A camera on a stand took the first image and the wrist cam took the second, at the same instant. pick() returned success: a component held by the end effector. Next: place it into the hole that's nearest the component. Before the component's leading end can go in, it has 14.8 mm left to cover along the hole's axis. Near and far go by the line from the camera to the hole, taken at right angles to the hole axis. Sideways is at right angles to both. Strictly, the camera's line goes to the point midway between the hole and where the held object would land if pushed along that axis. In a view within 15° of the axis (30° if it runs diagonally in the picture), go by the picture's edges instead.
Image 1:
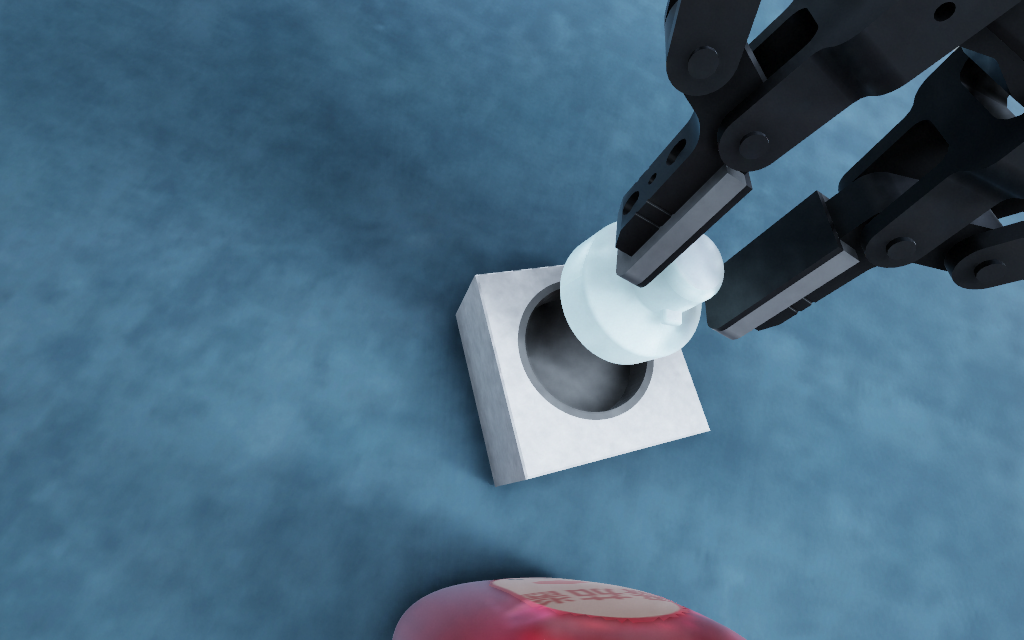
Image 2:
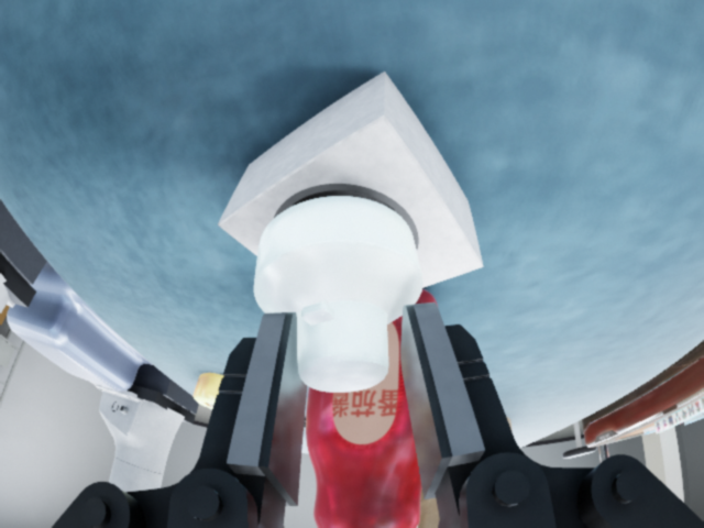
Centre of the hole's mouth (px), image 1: [588, 346]
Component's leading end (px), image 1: [617, 299]
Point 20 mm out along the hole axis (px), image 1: [615, 325]
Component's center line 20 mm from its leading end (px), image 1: [658, 280]
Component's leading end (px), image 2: [336, 252]
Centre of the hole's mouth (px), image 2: [343, 243]
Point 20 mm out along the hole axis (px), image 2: [337, 293]
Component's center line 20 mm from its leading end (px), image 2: [340, 318]
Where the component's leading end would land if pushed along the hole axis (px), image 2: [342, 216]
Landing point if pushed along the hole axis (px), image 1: [597, 316]
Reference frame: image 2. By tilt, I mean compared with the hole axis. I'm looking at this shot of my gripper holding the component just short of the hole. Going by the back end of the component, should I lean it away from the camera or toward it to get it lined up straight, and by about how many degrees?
Toward the camera, 2°
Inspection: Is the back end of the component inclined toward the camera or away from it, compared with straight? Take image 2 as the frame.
The back end is inclined 2° away from the camera.
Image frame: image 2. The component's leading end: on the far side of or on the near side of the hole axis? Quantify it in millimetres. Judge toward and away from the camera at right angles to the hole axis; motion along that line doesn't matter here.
Near side, 11.9 mm
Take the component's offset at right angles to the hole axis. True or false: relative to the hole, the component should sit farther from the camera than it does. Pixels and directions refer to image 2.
True
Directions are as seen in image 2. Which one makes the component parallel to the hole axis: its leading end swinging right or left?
Right
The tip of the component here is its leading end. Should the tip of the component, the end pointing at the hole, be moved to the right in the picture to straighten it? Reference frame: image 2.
Yes
